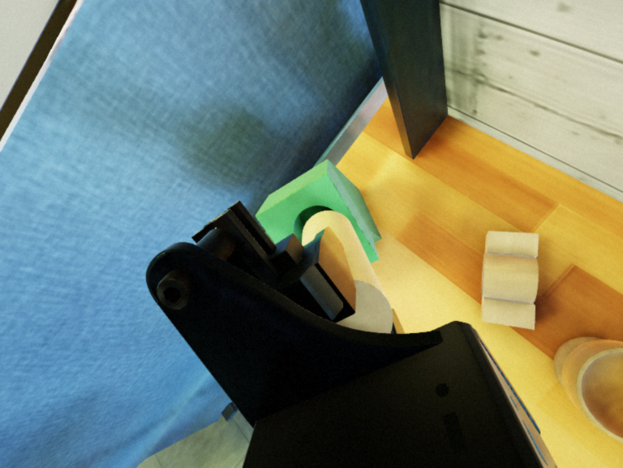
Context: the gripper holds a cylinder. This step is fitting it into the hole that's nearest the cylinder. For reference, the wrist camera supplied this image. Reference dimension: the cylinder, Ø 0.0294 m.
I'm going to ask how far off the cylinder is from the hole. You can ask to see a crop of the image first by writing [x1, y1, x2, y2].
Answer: [250, 180, 370, 300]
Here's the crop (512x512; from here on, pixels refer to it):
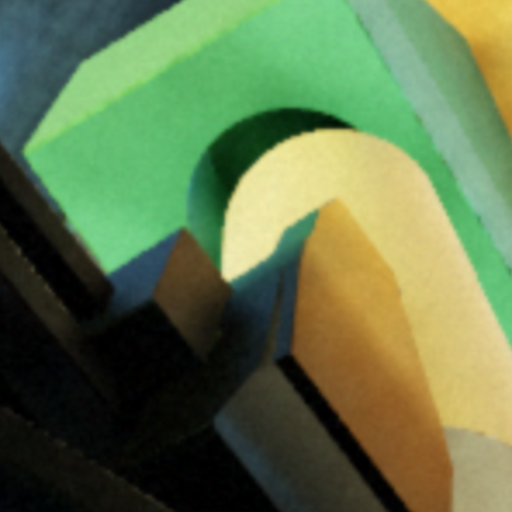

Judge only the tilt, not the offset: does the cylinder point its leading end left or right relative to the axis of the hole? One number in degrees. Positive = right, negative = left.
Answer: -4

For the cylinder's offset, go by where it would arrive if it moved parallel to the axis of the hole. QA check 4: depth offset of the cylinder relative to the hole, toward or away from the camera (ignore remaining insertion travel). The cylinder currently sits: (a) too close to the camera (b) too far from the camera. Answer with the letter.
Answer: a

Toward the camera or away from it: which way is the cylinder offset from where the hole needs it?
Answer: Toward

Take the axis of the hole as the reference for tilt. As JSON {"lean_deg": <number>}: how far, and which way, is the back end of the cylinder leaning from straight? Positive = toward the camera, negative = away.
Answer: {"lean_deg": 5}

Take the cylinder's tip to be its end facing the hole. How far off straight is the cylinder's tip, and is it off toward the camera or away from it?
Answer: 5°, away from the camera

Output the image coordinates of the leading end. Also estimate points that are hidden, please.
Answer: (334, 237)

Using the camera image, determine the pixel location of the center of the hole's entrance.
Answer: (292, 211)

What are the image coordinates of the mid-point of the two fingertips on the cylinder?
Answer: (397, 429)

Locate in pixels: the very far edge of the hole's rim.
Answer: (287, 308)

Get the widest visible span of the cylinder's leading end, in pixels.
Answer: 221

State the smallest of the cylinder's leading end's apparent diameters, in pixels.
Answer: 210

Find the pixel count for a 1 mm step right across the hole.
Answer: 7.1

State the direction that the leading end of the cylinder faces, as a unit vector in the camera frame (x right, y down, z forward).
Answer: [-0.01, -0.29, 0.96]

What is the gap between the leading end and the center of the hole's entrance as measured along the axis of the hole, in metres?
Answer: 0.0119

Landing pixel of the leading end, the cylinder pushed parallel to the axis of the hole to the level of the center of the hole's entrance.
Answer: (334, 205)
